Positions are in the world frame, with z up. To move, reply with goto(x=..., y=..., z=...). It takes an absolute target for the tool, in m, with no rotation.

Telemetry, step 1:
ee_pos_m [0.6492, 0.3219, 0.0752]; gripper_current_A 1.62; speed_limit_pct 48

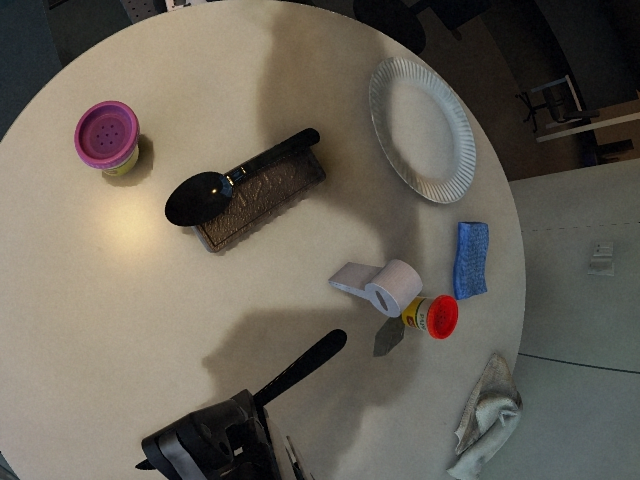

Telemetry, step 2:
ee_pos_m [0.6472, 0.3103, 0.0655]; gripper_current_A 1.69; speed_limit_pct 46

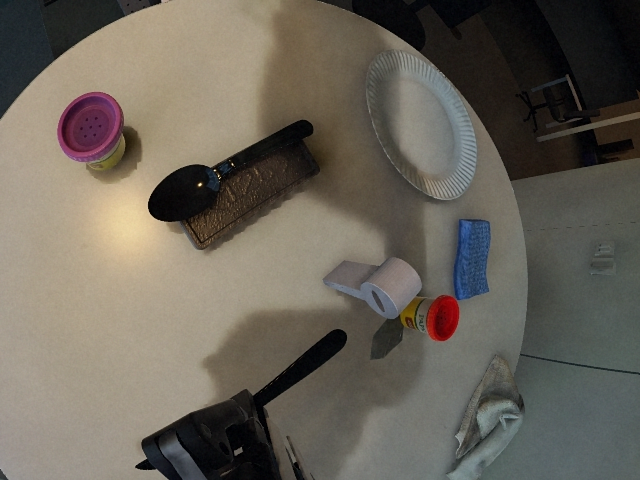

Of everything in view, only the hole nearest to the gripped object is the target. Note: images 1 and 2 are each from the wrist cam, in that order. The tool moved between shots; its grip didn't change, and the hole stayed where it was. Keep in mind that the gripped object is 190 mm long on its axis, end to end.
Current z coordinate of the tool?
0.0655 m
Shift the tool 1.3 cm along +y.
goto(x=0.6472, y=0.3233, z=0.0655)
